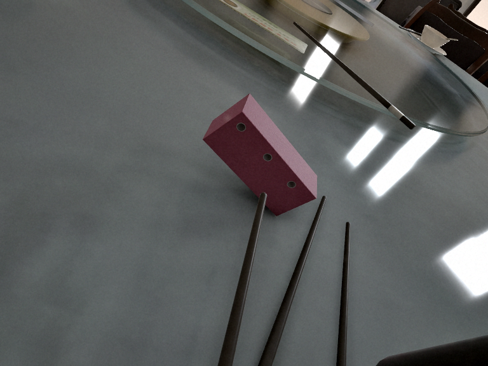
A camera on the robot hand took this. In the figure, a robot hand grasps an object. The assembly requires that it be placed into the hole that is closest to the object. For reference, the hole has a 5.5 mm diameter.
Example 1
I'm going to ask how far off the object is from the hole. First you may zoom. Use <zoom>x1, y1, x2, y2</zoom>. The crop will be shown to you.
<zoom>220, 120, 330, 230</zoom>
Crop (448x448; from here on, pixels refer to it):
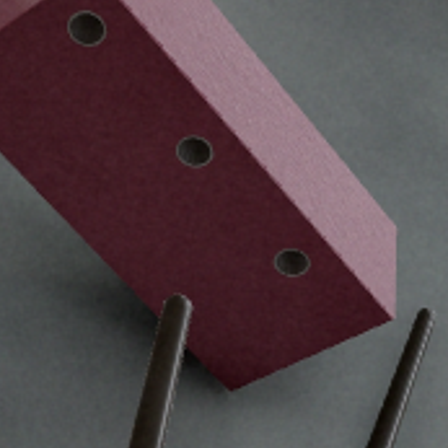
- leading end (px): x=178, y=301
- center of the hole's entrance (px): x=194, y=151
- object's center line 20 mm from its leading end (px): x=156, y=399
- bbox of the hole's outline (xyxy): [178, 138, 210, 164]
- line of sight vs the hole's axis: 35°
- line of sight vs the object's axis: 45°
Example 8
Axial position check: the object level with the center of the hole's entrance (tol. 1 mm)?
no
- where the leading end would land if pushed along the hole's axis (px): x=206, y=170
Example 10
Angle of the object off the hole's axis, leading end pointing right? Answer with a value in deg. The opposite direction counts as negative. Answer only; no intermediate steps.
1
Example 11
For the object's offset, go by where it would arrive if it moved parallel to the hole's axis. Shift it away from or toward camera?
Toward
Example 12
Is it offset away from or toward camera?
Away
